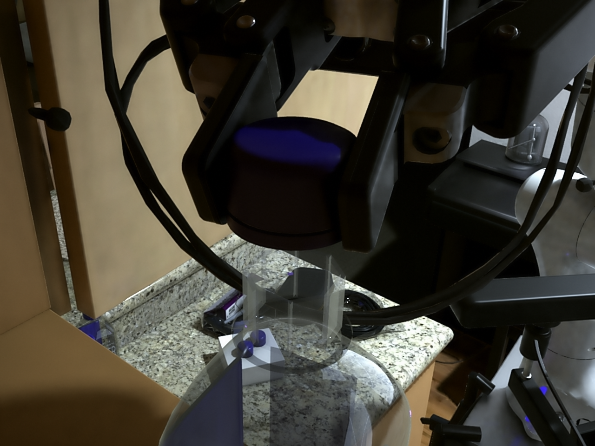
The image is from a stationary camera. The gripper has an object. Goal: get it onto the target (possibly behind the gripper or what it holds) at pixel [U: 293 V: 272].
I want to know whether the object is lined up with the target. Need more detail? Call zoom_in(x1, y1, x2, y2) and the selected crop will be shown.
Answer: zoom_in(160, 70, 450, 360)
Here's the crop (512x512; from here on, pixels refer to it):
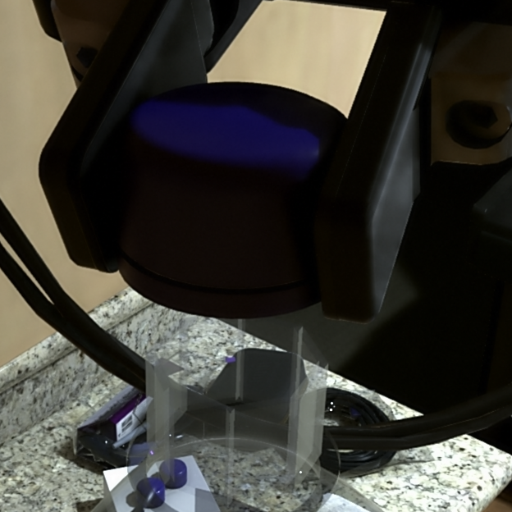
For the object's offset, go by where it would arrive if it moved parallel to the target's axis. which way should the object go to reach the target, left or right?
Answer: right
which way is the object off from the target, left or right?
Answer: left
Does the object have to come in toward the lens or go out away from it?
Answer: out
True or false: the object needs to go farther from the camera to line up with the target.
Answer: True
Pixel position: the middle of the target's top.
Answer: (236, 357)
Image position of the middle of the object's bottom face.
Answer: (233, 257)
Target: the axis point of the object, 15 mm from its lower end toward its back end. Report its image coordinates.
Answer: (235, 152)
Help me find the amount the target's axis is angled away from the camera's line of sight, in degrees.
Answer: 55 deg
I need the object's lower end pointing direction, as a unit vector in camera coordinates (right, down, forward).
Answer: [-0.02, 0.87, 0.49]
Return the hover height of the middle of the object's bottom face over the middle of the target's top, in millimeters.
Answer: 17 mm
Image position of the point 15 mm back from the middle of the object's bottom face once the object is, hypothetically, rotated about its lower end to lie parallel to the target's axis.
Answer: (236, 153)
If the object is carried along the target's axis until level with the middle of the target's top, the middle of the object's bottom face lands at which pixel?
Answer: (230, 365)
